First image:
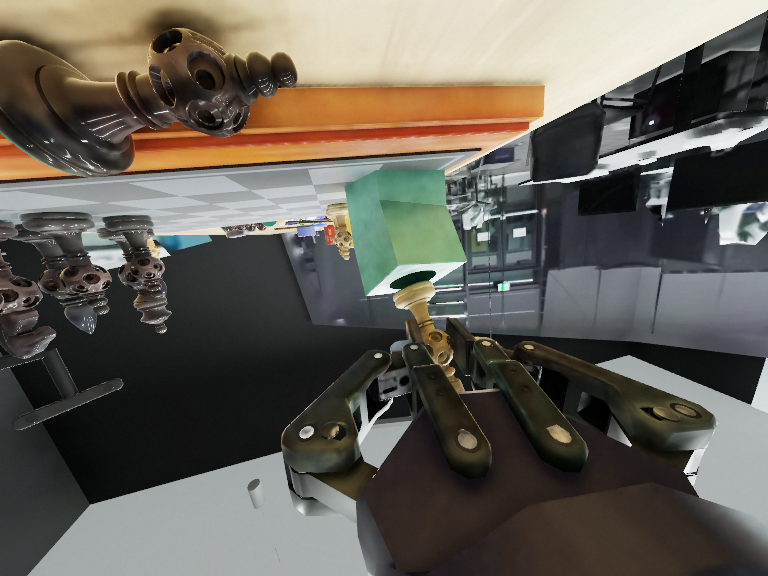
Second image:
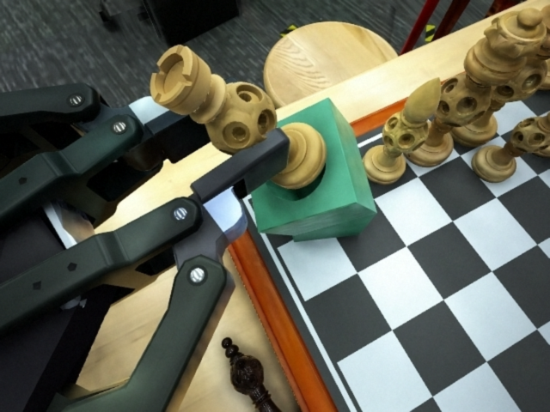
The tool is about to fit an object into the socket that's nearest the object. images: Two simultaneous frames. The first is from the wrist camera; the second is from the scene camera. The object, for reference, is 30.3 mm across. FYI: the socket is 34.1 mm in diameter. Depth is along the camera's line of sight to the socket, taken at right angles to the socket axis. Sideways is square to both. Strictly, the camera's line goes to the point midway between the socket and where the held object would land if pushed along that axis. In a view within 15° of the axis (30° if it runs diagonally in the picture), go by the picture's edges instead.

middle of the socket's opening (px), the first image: (412, 280)
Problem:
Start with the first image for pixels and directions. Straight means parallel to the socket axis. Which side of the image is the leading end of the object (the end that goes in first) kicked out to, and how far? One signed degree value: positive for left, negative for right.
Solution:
4°
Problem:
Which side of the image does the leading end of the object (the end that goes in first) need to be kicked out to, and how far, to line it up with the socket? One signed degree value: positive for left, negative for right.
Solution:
-4°
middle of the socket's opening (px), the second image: (293, 166)
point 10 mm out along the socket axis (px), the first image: (416, 293)
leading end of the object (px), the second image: (298, 158)
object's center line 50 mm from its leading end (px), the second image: (229, 111)
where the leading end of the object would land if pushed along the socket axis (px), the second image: (302, 161)
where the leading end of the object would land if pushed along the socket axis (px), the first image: (410, 283)
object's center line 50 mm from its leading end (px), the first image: (438, 357)
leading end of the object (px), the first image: (411, 288)
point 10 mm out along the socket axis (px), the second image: (283, 161)
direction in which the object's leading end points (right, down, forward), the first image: [-0.32, -0.91, 0.26]
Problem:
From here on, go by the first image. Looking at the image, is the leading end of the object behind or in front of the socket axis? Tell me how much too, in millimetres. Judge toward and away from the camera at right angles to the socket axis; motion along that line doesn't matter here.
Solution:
behind, 5.0 mm
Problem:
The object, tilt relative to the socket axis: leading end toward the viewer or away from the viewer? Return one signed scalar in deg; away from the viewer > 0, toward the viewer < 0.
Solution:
-1
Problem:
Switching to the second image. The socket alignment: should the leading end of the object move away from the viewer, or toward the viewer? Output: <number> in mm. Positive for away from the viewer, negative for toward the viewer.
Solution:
3.0
